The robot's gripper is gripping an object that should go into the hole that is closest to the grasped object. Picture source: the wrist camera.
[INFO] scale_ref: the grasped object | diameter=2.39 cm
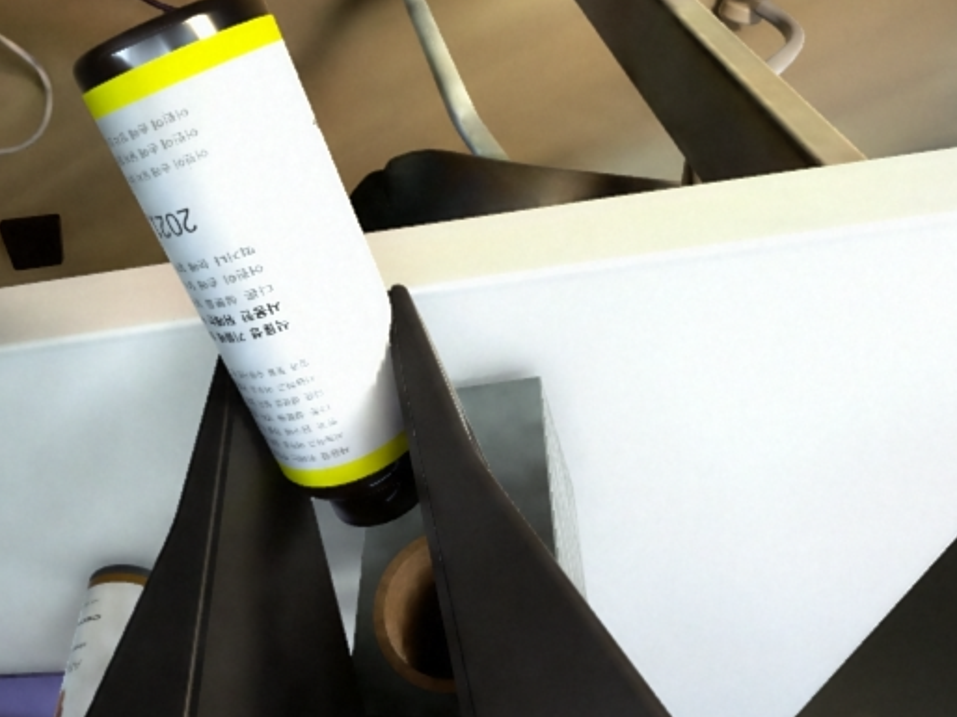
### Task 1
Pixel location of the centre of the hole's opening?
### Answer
(448, 604)
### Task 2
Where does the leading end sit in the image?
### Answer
(382, 488)
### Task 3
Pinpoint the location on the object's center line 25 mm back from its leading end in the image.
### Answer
(318, 351)
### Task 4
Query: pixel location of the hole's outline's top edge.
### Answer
(442, 540)
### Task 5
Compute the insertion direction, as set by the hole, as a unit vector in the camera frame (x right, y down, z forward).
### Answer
[0.36, 0.67, 0.65]
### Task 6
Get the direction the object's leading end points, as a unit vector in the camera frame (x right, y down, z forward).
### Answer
[0.37, 0.85, 0.36]
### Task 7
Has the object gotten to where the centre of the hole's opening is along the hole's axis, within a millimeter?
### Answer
no
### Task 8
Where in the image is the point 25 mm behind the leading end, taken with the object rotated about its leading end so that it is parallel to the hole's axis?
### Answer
(318, 390)
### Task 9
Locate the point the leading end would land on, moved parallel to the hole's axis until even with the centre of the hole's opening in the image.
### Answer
(444, 583)
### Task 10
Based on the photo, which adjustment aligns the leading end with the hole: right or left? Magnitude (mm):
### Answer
right, 0.4 mm
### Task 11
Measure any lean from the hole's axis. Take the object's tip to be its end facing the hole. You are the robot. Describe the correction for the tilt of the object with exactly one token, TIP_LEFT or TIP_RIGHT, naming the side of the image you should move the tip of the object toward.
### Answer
TIP_LEFT
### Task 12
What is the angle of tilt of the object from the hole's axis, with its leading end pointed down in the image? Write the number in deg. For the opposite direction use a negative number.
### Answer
+19
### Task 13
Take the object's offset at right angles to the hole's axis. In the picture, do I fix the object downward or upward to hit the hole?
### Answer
Fix it downward in the picture.
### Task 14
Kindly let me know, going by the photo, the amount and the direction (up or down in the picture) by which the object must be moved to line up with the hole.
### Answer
Down, 4.0 mm
